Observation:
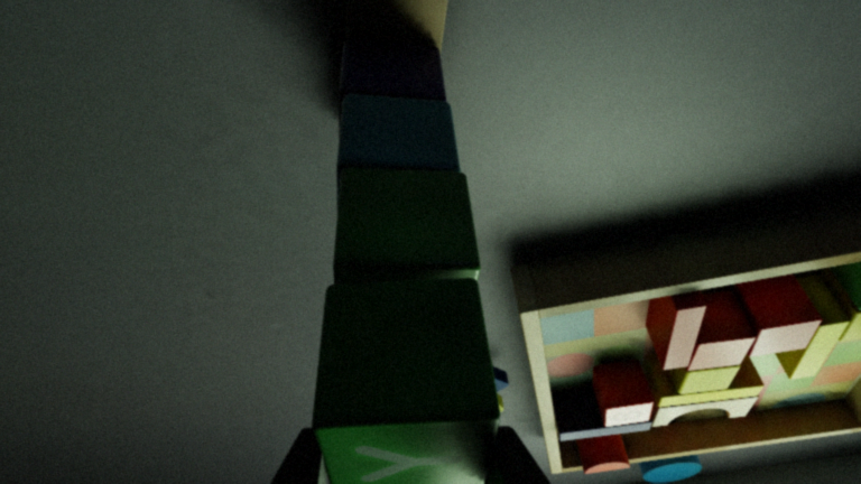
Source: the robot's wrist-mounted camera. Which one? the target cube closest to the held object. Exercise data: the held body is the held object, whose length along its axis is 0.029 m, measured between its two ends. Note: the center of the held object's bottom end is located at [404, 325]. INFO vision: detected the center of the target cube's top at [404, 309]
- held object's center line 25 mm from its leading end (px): [408, 439]
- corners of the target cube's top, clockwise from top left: [331, 264], [483, 266], [462, 345], [337, 345]
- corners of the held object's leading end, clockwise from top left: [325, 281], [478, 274], [470, 361], [342, 368]
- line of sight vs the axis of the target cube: 55 deg
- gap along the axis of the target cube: 3.9 mm
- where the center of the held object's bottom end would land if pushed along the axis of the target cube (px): [404, 310]
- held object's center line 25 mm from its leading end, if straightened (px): [408, 444]
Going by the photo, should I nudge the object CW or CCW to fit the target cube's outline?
Nudge it 5° CW.
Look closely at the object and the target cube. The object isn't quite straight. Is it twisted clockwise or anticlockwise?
anticlockwise
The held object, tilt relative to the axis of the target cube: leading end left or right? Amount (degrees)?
0 deg
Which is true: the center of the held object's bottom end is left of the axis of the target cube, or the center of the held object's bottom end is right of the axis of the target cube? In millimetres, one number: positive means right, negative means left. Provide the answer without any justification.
0.0
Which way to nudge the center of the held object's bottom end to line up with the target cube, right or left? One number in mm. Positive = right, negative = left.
0.0
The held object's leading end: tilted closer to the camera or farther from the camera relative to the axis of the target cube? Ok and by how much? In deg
farther, 4 deg
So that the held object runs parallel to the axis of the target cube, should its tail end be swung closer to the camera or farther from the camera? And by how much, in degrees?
farther, 4 deg
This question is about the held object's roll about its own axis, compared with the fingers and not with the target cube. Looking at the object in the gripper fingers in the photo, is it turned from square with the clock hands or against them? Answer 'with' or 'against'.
against
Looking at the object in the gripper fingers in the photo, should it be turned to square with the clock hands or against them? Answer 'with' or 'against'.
with
